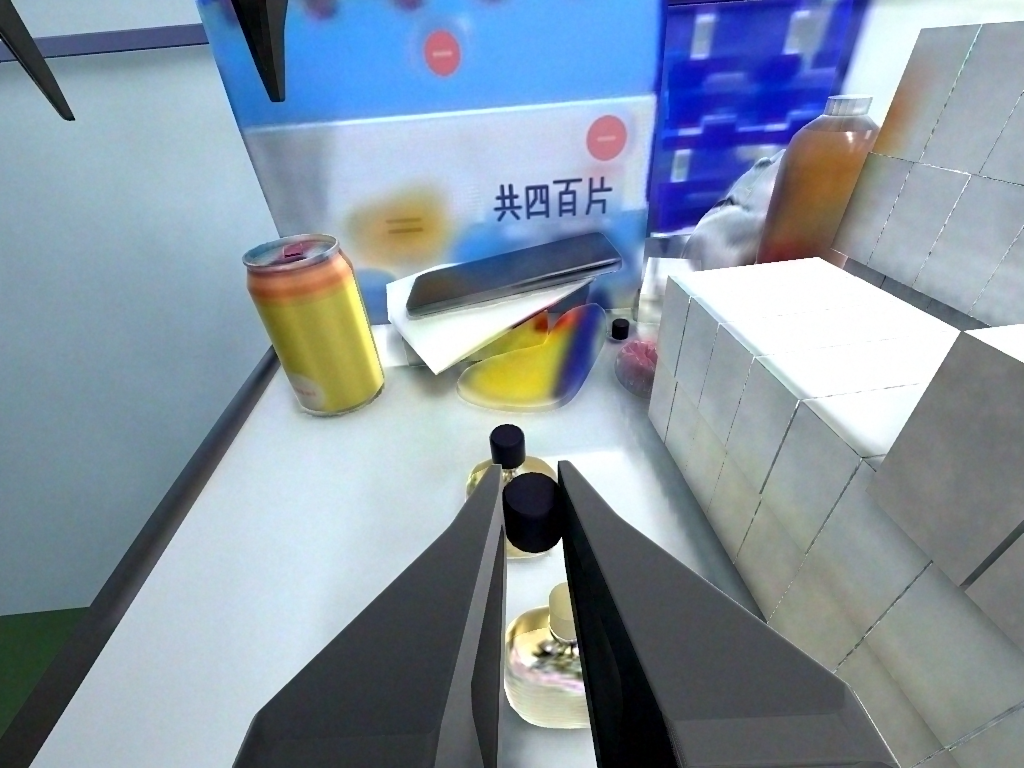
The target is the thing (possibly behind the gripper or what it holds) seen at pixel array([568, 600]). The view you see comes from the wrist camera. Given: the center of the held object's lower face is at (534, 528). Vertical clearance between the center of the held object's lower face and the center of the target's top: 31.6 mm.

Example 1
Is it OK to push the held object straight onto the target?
Not yet. Shift the held object 8.8 mm right and 2.3 mm closer to the camera. Then guide it straight on.
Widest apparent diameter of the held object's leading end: 59 px
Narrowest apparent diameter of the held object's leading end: 49 px
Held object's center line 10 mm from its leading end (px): (532, 503)
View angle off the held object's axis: 36°
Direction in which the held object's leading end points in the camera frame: [0.07, 0.81, 0.58]
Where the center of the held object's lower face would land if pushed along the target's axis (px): (538, 592)
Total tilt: 1°
